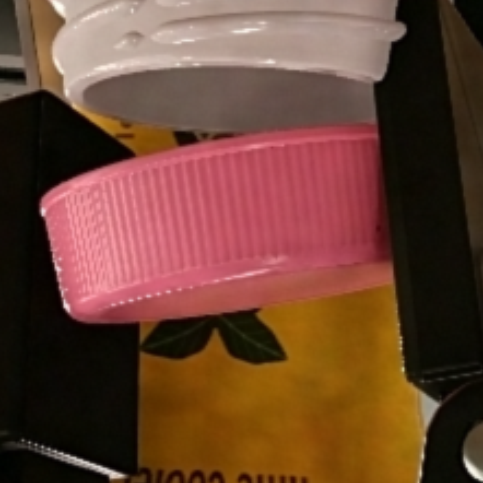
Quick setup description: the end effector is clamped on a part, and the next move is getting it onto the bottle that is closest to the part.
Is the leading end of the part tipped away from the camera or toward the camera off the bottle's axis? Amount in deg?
Away, 1°
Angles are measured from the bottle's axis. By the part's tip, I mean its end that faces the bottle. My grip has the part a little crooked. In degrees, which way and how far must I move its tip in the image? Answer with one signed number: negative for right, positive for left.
-11°
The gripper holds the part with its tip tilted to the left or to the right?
The tip is tilted to the left.
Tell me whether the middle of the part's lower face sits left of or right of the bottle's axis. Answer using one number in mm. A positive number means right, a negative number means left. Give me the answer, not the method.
0.6
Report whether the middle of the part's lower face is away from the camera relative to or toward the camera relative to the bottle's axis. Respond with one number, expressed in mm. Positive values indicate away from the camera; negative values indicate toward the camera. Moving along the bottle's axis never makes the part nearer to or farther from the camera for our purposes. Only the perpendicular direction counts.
4.7
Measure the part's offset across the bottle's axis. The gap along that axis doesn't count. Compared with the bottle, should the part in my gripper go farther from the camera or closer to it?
It should go closer to the camera.
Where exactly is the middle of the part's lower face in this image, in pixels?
[242, 176]
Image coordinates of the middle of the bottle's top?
[238, 103]
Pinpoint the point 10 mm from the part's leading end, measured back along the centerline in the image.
[258, 274]
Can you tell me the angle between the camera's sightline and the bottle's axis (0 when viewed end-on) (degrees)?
78°
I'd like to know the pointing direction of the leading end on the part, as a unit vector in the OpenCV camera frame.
[-0.14, -0.97, 0.22]
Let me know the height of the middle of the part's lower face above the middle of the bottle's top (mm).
6.5 mm
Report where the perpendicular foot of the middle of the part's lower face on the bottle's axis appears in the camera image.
[236, 169]
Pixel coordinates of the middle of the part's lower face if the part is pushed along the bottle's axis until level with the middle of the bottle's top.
[244, 113]
